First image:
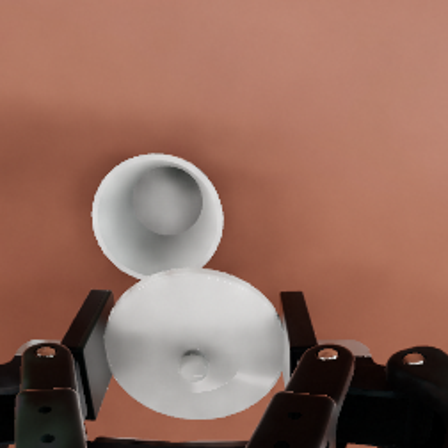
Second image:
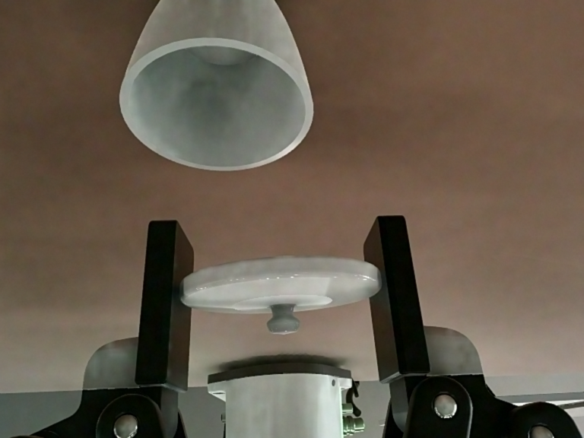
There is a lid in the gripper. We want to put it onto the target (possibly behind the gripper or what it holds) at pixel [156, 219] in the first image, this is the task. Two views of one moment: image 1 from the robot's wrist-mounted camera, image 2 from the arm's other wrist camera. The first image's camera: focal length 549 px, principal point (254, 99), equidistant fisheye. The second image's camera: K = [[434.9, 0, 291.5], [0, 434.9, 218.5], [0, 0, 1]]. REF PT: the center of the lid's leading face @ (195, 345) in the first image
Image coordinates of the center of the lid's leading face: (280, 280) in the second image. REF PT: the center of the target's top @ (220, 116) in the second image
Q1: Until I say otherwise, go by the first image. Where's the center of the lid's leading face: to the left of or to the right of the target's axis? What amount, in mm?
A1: right, 21.6 mm
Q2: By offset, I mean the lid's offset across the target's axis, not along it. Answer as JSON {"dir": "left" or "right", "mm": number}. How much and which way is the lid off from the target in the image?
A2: {"dir": "right", "mm": 21.6}
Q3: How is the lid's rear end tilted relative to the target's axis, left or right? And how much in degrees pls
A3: right, 3°
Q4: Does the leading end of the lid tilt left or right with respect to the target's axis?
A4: left
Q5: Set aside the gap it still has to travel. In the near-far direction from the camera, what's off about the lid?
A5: It's too far from the camera.
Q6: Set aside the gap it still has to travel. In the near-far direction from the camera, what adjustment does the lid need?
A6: Move it nearer the camera.
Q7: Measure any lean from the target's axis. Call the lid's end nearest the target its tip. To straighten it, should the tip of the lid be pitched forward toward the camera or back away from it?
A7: The tip should be pitched back away from the camera.
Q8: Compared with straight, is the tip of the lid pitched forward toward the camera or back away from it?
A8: The tip is pitched forward toward the camera.
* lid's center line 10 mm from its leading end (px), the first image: (193, 365)
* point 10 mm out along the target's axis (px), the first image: (152, 227)
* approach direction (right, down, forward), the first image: [-0.05, -0.01, 1.00]
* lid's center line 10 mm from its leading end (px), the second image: (283, 319)
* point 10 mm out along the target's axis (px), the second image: (219, 152)
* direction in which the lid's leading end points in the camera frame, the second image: [-0.07, -0.94, 0.34]
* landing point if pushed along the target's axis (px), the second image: (276, 187)
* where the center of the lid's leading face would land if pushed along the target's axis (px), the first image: (200, 307)
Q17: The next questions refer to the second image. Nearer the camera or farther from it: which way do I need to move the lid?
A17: Nearer the camera.
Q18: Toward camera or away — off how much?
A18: 30.1 mm away from the camera.
